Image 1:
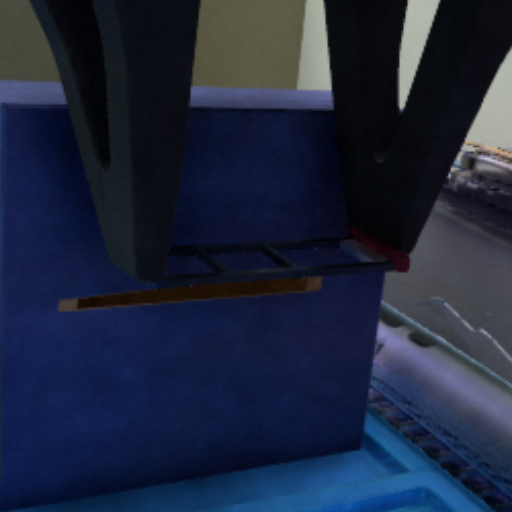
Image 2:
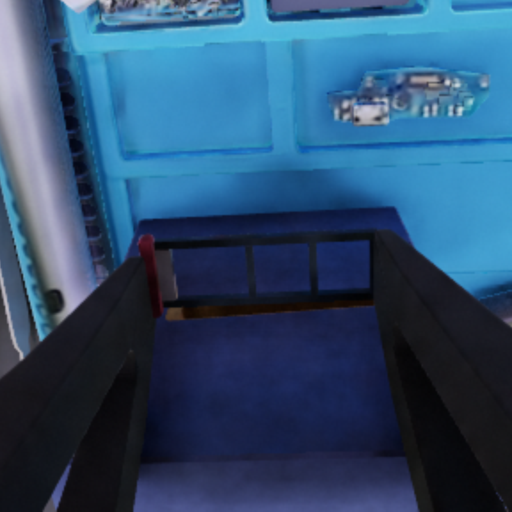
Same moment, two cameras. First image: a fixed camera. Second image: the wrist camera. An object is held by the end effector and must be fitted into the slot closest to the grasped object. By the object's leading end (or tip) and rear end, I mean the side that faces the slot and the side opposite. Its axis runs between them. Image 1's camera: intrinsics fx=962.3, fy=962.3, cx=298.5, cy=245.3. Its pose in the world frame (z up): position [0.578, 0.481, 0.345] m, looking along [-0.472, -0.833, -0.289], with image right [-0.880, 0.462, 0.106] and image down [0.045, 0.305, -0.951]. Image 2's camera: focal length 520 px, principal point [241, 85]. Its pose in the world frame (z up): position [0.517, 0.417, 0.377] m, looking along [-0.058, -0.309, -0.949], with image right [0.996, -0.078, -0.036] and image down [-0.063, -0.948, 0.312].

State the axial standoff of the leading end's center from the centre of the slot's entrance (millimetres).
10.7
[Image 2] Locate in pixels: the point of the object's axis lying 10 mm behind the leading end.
[259, 263]
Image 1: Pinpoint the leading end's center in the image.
[247, 239]
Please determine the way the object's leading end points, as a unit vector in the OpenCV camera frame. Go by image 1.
[-0.46, -0.31, 0.83]
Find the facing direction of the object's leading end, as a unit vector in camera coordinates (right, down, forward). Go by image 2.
[0.07, 0.95, 0.31]
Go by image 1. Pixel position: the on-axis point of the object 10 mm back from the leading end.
[275, 259]
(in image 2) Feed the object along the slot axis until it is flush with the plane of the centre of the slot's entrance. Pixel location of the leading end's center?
[266, 356]
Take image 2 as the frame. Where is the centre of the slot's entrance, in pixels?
[280, 309]
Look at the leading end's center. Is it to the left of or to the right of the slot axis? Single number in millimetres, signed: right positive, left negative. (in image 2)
-3.3
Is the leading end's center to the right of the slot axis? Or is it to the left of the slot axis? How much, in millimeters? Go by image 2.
3.3 mm left
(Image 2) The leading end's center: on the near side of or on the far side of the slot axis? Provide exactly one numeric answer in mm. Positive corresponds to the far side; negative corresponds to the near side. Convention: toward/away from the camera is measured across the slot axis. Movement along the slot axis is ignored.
-12.1
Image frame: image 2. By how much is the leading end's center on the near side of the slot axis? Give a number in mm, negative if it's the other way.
+12.1
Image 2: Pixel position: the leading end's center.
[262, 310]
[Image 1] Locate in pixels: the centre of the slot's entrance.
[199, 289]
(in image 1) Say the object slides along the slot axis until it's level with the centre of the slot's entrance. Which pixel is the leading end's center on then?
[221, 220]
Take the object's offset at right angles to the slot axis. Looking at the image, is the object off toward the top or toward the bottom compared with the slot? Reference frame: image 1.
It's off toward the top of the image.
